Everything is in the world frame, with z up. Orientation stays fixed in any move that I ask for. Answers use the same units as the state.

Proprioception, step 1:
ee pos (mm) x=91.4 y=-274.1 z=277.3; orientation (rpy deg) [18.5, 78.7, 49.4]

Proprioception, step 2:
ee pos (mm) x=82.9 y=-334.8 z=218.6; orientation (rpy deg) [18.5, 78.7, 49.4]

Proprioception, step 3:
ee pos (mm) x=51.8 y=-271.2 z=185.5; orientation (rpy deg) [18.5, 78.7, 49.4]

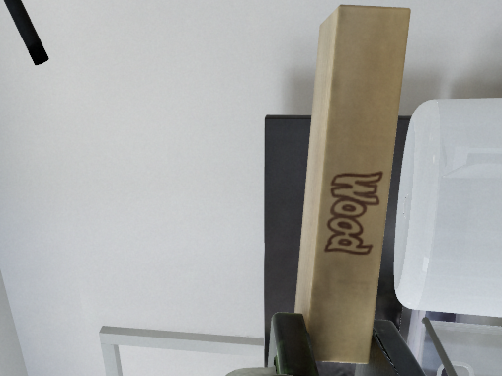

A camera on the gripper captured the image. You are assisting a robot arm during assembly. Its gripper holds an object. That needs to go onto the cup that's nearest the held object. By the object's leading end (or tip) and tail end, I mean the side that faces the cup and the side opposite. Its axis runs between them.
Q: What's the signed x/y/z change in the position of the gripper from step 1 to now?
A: x=-39.6 y=2.9 z=-91.8
